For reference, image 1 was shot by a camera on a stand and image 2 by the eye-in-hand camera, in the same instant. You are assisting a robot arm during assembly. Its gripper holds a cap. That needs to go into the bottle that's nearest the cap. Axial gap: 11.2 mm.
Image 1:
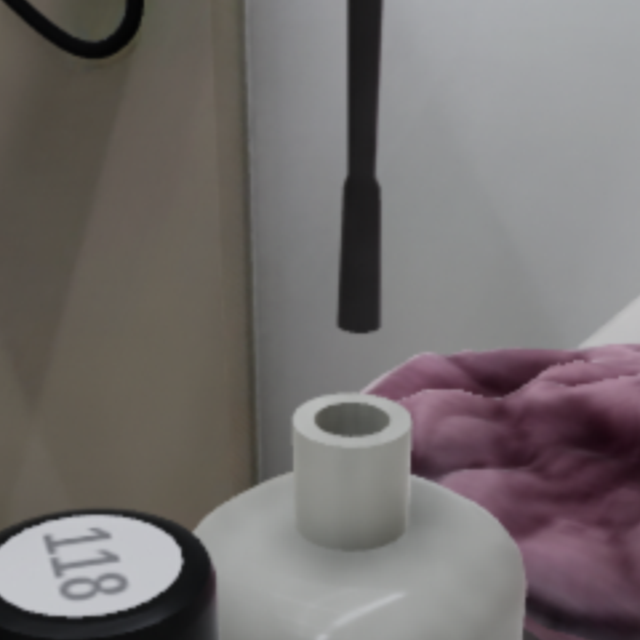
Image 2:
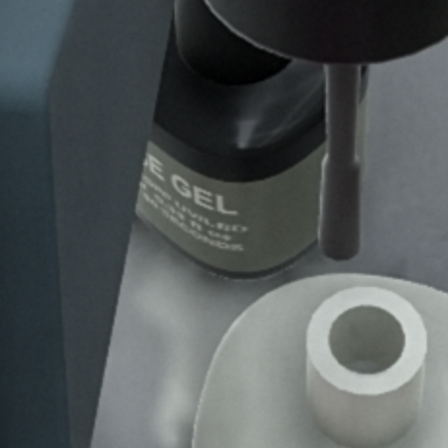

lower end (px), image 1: (359, 324)
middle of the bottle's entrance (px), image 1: (352, 419)
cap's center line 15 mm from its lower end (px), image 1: (362, 150)
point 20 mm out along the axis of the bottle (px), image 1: (354, 208)
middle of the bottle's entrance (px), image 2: (366, 339)
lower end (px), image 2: (340, 241)
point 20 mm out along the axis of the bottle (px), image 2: (372, 217)
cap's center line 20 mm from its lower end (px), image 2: (342, 104)
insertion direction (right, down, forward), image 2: [-0.01, 0.70, 0.71]
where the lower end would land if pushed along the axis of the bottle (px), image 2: (338, 307)
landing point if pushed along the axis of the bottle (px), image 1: (357, 440)
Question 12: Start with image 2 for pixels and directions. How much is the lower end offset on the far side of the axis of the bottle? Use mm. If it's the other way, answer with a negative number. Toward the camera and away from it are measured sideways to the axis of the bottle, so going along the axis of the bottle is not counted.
3.2
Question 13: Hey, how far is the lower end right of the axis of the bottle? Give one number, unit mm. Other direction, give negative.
-2.7
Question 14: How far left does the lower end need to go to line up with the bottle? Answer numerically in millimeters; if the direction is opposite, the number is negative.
-2.7
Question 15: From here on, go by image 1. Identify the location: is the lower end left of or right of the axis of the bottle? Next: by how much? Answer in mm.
right, 0.6 mm
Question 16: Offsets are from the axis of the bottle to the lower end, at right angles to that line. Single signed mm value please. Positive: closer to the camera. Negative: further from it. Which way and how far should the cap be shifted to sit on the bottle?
-4.1
